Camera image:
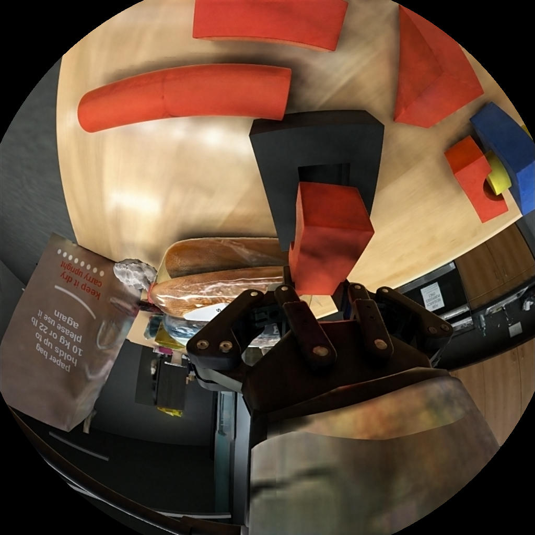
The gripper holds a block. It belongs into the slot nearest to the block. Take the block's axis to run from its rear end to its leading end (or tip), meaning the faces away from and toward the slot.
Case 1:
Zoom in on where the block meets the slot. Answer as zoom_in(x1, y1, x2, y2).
zoom_in(210, 100, 400, 290)
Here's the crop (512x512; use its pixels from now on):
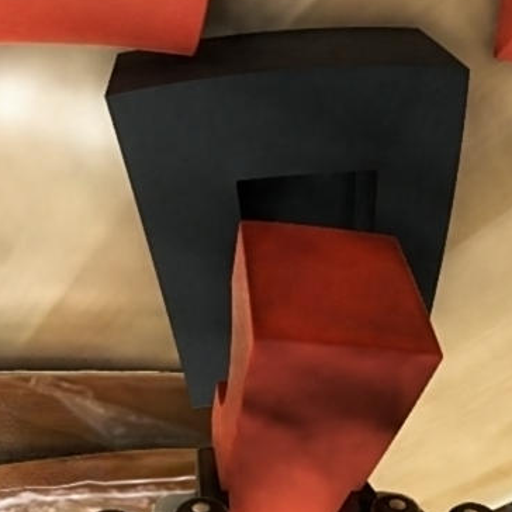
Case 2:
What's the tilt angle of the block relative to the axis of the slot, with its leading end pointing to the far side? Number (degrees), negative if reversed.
+1
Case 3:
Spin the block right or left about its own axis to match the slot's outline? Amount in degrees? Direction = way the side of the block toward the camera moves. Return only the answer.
12 deg left
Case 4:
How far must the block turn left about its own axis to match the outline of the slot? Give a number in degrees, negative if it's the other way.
+12
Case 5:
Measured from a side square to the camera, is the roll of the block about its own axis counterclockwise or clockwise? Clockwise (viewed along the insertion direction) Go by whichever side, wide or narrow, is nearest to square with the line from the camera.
Clockwise
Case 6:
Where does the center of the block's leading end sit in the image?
(290, 339)
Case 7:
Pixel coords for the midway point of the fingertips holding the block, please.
(268, 475)
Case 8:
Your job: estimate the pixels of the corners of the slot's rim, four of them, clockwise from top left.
(235, 180), (378, 170), (361, 358), (257, 366)
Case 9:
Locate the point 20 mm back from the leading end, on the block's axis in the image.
(299, 397)
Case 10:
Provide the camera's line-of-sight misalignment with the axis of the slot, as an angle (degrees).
42
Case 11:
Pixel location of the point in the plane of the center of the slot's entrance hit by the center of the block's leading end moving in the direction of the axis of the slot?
(280, 280)
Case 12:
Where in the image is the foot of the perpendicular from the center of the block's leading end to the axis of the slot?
(324, 340)
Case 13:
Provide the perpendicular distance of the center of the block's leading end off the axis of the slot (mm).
9.4
